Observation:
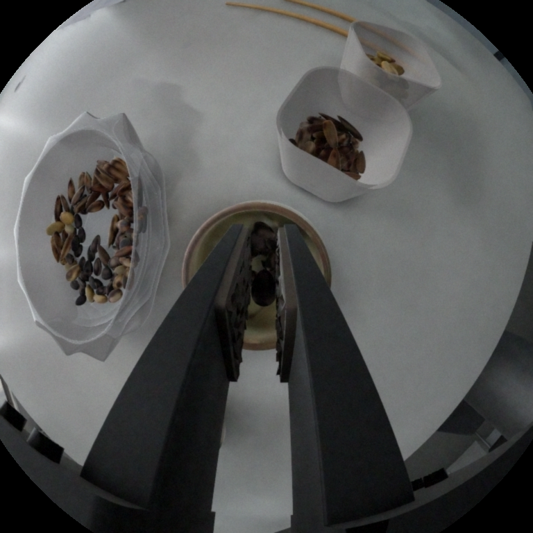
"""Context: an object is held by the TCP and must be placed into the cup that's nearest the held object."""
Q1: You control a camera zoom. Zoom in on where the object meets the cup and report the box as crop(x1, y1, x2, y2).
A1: crop(150, 120, 450, 420)
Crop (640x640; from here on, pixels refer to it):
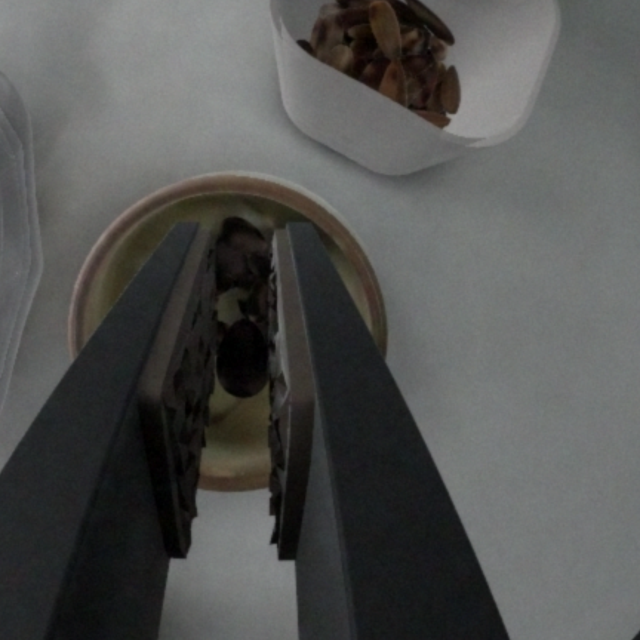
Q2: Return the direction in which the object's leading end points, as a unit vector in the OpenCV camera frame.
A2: [-0.05, 0.07, 1.00]
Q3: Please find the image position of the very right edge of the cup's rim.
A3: [376, 343]
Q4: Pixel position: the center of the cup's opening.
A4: [223, 342]
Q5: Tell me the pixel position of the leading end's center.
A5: [243, 358]
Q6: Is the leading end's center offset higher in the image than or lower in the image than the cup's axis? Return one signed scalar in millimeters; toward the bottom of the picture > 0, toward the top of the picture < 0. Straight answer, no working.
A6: 2
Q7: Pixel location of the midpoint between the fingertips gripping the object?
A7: [243, 294]
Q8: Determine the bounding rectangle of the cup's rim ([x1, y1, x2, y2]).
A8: [77, 187, 376, 483]
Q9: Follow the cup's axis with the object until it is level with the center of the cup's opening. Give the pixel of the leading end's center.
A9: [244, 354]
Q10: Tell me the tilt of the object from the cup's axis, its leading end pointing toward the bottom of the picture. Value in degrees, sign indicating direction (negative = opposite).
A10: 10
